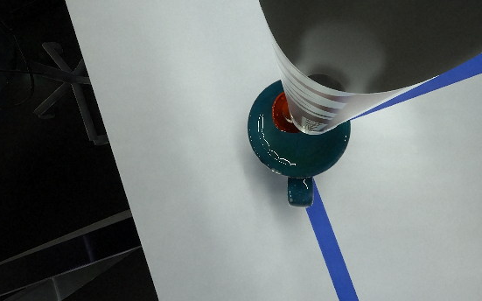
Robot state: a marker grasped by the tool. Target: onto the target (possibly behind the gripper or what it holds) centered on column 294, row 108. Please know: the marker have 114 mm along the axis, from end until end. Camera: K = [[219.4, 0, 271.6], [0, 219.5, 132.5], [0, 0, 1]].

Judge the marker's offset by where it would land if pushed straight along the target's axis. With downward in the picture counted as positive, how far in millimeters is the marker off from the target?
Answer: +1.2 mm

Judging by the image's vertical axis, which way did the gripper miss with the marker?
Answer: Down

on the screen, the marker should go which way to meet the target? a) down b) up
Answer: b

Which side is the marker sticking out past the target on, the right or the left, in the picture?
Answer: right
